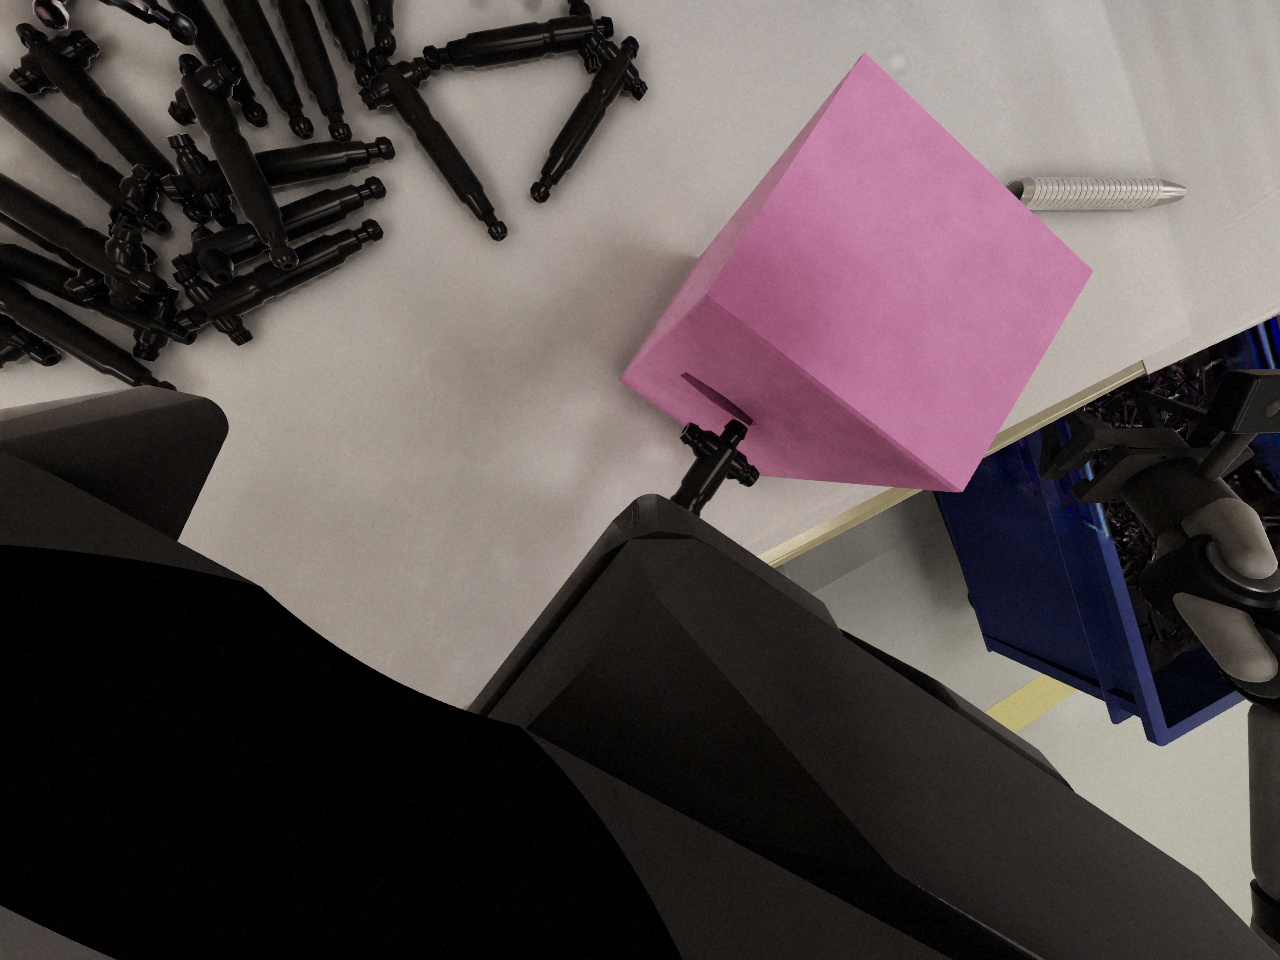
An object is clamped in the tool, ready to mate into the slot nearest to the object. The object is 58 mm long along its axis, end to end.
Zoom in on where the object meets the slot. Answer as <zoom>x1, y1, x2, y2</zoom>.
<zoom>610, 300, 870, 560</zoom>
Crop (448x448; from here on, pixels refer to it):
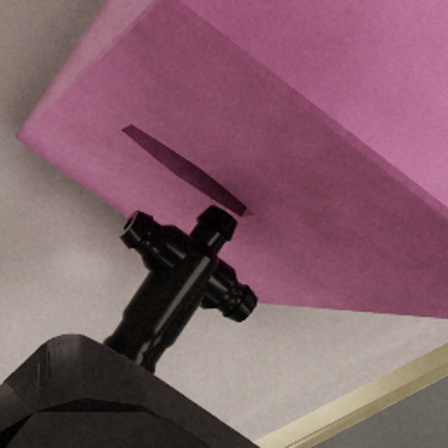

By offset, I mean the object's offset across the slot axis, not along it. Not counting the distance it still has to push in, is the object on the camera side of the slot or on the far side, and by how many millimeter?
On the camera side, 1.8 mm.

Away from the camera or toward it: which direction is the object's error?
Toward the camera.

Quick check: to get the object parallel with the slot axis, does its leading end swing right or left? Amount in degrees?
left, 1 deg

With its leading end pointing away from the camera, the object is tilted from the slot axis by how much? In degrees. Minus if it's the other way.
-2

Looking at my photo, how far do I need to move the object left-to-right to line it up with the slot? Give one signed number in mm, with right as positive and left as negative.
-7.3 mm

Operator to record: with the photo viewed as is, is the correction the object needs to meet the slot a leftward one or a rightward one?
Leftward

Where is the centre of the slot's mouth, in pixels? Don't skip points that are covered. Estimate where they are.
(188, 172)

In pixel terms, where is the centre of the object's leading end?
(223, 214)

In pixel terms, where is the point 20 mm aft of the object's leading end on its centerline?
(143, 334)

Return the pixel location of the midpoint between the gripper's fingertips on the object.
(68, 442)

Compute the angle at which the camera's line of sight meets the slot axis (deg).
74 deg

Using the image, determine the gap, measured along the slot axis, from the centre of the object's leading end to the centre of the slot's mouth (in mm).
3.0 mm

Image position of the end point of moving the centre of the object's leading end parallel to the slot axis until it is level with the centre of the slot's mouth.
(234, 196)

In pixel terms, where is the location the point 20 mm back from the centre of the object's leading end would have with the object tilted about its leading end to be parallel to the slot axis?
(146, 335)
